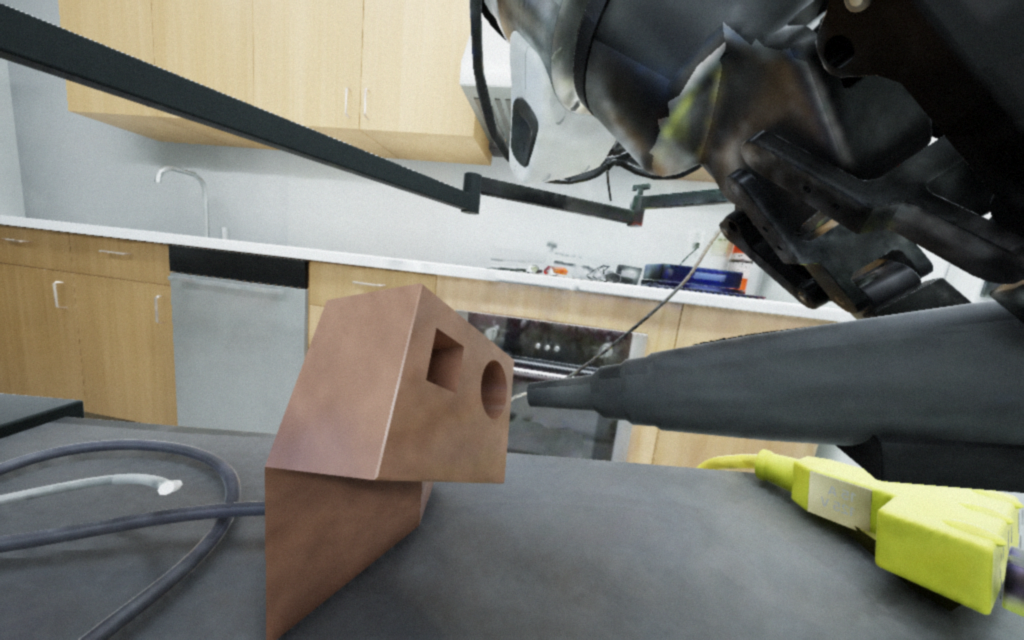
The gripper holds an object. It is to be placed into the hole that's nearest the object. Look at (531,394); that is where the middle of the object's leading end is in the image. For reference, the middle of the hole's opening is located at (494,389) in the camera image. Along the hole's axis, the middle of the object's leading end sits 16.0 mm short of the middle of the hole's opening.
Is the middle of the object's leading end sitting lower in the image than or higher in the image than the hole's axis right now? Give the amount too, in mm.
lower, 2.6 mm

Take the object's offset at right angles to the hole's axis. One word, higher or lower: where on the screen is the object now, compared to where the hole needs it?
lower

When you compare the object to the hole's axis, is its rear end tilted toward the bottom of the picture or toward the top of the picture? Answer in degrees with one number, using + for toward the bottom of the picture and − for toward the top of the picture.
-1

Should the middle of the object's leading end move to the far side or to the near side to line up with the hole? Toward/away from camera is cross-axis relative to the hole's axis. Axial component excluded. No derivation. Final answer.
near side

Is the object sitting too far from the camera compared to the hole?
Yes

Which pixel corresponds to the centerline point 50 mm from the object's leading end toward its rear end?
(659,389)

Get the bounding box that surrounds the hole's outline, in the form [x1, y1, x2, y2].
[480, 360, 506, 419]

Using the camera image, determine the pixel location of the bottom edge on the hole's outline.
(495,419)

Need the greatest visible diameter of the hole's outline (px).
59 px

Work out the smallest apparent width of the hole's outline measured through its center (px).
26 px

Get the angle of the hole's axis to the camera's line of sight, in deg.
63°

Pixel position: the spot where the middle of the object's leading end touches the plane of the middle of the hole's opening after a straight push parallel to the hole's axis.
(497,395)

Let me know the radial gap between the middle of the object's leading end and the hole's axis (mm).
3.4 mm
